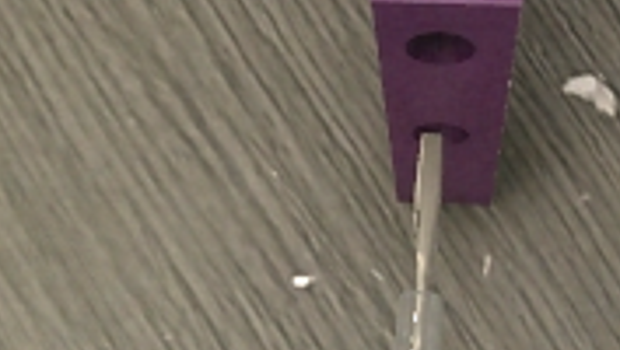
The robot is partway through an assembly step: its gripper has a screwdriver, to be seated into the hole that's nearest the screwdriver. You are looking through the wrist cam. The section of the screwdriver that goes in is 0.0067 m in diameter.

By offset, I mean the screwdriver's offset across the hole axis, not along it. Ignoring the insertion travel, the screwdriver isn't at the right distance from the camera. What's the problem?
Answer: It's too close to the camera.
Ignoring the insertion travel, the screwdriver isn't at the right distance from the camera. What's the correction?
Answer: Move it farther from the camera.
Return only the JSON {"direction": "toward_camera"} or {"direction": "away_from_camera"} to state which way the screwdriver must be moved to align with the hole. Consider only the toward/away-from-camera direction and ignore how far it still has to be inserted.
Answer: {"direction": "away_from_camera"}
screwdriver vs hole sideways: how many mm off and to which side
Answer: 1.1 mm, left
